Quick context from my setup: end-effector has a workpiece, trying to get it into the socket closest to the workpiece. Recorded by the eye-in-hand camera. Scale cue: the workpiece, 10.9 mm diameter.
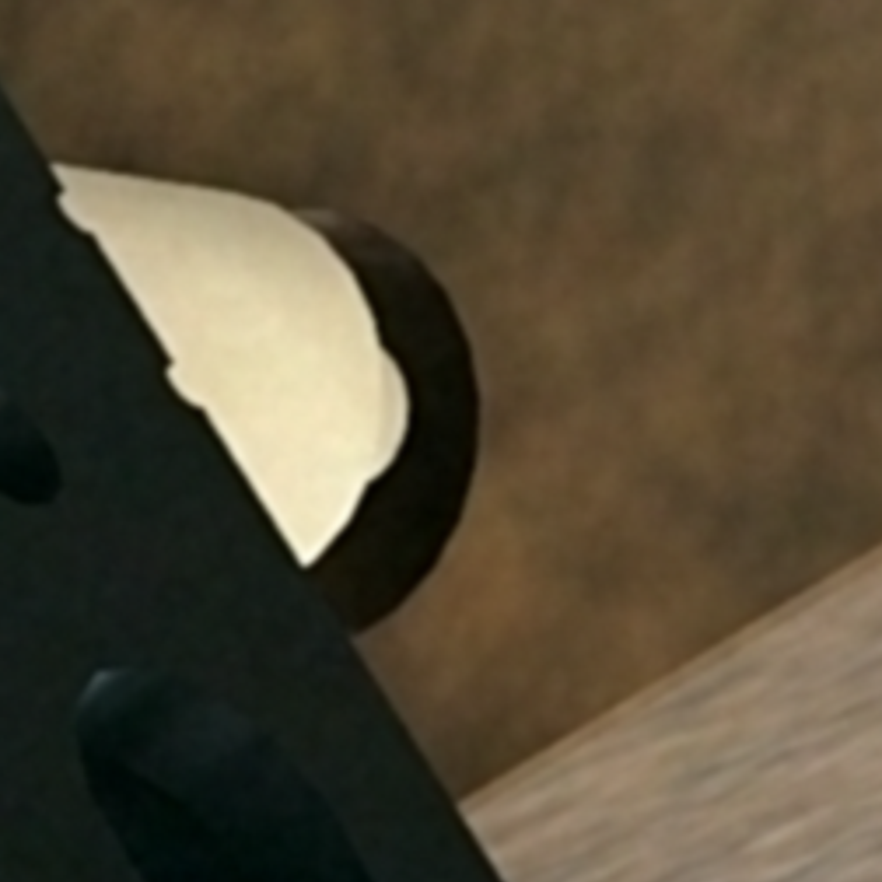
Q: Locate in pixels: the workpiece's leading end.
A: [351, 412]
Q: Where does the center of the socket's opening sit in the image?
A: [290, 430]
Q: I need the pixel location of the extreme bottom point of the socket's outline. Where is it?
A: [248, 651]
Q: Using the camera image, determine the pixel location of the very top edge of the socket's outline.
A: [331, 210]
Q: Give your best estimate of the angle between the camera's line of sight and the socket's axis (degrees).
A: 35
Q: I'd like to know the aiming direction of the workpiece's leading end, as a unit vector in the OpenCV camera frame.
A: [0.62, 0.11, 0.78]
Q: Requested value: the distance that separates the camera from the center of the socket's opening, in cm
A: 14.2 cm
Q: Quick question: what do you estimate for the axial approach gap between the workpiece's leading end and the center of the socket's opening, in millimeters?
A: 1.4
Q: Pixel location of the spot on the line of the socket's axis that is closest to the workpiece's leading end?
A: [262, 425]
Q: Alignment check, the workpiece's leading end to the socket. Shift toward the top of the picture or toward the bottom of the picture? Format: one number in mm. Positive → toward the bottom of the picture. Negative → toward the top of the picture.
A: 0.8
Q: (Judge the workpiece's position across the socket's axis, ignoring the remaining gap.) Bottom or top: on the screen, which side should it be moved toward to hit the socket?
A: bottom
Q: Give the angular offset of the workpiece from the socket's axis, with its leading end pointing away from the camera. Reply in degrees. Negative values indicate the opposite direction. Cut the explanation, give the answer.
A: 0
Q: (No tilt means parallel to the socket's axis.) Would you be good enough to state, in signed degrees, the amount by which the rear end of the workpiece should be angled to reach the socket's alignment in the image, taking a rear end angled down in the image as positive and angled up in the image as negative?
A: -3°
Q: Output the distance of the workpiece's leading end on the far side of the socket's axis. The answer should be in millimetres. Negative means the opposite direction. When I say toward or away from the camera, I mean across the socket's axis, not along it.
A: -2.9
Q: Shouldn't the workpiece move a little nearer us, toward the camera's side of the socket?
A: No
